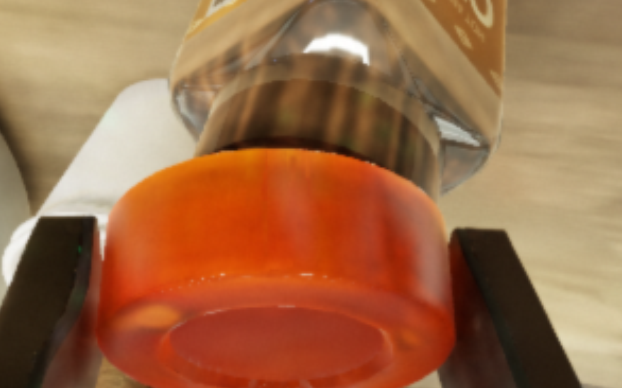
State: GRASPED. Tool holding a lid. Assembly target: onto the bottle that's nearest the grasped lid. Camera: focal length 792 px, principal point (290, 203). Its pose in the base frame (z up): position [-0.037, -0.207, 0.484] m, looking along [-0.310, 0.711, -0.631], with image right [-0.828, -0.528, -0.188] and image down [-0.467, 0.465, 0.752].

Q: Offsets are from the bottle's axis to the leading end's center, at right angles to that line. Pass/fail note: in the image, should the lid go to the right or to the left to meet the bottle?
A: To the right
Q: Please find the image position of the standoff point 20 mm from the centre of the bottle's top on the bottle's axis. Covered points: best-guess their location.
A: (277, 349)
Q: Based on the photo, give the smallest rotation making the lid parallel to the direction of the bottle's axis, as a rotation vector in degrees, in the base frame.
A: [1, 14, 0]
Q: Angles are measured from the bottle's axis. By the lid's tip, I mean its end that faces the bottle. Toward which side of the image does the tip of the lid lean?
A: Left
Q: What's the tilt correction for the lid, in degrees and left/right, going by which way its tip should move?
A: 12° right
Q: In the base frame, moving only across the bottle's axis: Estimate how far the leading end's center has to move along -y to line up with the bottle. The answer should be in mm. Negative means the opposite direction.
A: -3.9
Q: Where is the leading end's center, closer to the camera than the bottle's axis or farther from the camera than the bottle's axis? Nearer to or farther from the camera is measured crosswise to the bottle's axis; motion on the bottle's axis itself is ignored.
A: closer
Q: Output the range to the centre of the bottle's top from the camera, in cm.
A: 11.4 cm
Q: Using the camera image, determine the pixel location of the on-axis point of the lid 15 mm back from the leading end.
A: (276, 353)
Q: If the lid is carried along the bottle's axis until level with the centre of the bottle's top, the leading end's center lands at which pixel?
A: (288, 199)
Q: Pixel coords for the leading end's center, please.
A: (277, 245)
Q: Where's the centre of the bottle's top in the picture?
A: (304, 229)
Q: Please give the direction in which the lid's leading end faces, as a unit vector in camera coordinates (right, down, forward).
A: [0.00, -0.85, 0.53]
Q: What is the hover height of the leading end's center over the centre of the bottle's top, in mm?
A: 8.2 mm
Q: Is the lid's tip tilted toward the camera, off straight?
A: Yes.
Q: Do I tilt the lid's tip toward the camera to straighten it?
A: No.
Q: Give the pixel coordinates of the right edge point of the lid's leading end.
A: (441, 254)
